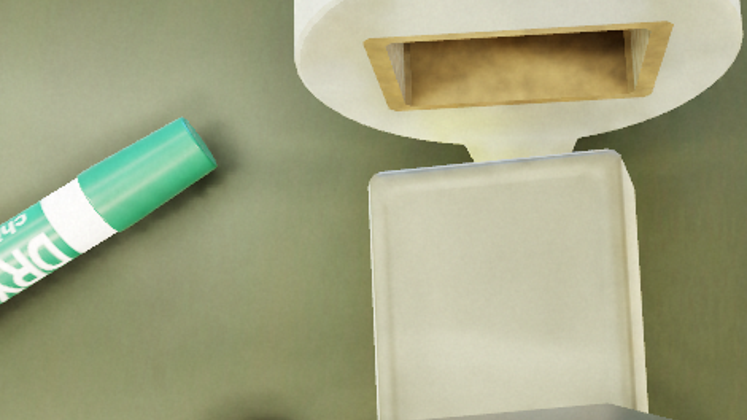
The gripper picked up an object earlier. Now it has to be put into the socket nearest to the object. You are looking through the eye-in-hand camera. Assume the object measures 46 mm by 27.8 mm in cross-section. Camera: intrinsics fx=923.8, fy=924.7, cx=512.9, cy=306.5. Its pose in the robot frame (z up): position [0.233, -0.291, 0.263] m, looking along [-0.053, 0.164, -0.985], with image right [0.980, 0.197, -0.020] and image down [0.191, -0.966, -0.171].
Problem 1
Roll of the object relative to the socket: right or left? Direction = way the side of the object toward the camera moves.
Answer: Left
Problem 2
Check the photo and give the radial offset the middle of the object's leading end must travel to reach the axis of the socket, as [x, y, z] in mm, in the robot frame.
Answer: [3.4, 0.9, 2.6]
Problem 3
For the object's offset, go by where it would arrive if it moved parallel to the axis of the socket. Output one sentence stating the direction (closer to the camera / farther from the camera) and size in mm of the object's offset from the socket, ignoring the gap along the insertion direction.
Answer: The object is 2.6 mm farther from the camera.
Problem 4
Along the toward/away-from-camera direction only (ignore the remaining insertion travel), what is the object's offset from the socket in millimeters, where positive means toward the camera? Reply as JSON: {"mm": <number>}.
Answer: {"mm": -2.6}
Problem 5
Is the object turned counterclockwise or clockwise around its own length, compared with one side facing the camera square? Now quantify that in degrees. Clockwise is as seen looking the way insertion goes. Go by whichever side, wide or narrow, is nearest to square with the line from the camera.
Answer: Counterclockwise, 12°
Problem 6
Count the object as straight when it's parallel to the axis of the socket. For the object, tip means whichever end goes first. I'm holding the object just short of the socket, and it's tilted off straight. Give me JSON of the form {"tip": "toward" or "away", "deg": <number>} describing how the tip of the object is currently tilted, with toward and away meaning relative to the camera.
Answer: {"tip": "toward", "deg": 6}
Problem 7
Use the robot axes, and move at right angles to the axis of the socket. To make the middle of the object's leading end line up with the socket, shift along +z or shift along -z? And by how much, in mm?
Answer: +z, 2.6 mm
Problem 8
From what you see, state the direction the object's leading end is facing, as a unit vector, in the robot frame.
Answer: [-0.25, 0.96, 0.10]
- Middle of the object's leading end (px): [506, 175]
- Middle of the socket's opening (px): [519, 70]
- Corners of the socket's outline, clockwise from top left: [384, 43], [652, 27], [634, 93], [406, 106]
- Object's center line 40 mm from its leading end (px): [517, 386]
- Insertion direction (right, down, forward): [-0.05, -0.98, 0.17]
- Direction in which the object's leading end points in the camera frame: [-0.05, -1.00, 0.07]
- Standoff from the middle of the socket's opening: 19.8 mm
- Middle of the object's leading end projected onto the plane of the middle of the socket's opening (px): [501, 77]
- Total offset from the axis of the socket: 4.3 mm
